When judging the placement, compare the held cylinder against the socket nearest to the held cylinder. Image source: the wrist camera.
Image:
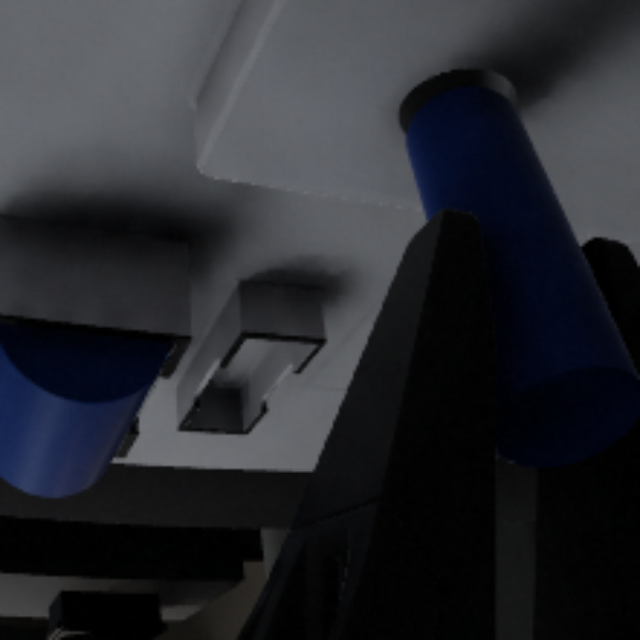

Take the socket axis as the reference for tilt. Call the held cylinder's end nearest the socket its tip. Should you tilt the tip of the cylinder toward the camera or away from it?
toward
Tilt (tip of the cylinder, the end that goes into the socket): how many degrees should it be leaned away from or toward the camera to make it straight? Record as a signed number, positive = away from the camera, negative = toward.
-15°
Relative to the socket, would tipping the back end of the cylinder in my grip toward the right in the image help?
No
